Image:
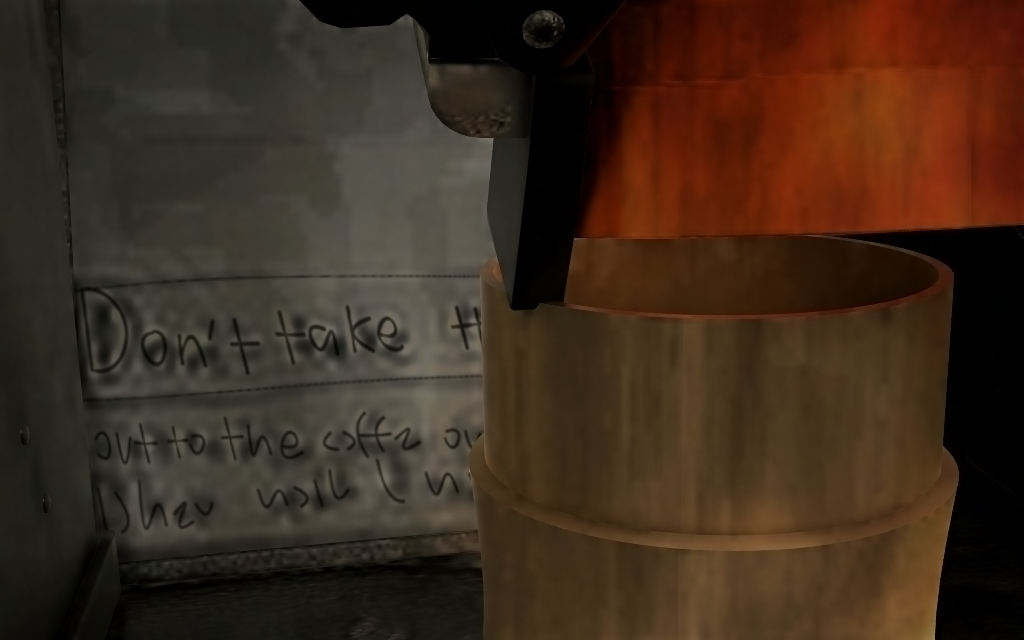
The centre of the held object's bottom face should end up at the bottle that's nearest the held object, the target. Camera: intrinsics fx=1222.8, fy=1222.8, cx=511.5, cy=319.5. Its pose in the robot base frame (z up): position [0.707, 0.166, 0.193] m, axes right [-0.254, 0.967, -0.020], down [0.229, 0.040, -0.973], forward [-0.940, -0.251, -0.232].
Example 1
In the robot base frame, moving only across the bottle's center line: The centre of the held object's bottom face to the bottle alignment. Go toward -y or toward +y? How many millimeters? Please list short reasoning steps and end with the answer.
Move to the right ≈ -13.3 mm, along [-0.06, 1.00, 0.00]
Move further from the camera ≈ 6.8 mm, along [-1.00, -0.06, 0.00]
y: -13.3 × 1.0 + 6.8 × -0.06 = -13.7 mm
Answer: 13.7 mm -y

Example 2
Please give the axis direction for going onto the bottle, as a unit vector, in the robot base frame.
[0.00, 0.00, -1.00]

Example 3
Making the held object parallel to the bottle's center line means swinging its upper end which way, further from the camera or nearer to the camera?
nearer

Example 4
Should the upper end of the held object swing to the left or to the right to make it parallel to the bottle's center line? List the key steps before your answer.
Leading end at (804, 223)
20 mm back along its center line: (802, 80)
If it were straight, that would be at (809, 79)
The difference has a component of 6.9 px to the left
At about 7.44 px/mm, that's 6.9 / 7.44 = 0.9 mm
Its upper end leans asin(0.9 / 20) = 3° that way, so its leading end points to the right
Answer: right

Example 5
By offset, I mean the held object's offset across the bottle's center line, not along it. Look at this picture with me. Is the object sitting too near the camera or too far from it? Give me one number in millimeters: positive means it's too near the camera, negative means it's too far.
+6.8 mm

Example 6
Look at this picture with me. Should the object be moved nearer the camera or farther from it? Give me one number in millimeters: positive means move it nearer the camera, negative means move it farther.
-6.8 mm

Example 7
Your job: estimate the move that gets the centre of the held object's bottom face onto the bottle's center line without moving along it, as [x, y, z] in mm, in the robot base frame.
[-6.0, -13.7, 0.0]
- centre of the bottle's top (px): (710, 265)
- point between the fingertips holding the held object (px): (780, 293)
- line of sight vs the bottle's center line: 79 degrees
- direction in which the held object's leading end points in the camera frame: [0.04, 0.99, 0.10]
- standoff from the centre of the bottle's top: 7.5 mm
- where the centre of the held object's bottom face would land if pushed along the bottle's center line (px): (802, 276)
